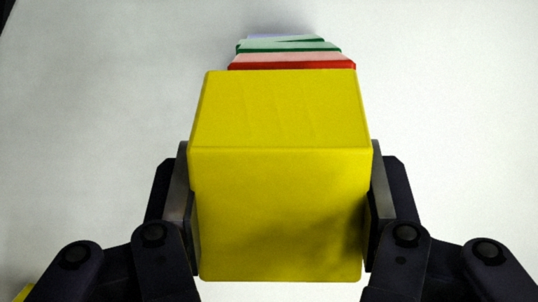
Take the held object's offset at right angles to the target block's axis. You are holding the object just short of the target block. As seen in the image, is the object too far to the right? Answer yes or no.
No
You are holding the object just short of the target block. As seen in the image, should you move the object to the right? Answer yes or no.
Yes
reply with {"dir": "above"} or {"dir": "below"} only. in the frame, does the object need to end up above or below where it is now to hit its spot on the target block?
{"dir": "below"}
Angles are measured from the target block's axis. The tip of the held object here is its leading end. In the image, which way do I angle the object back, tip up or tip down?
Tip down
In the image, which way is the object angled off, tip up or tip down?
Tip up
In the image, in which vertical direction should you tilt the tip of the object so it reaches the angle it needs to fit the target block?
Down
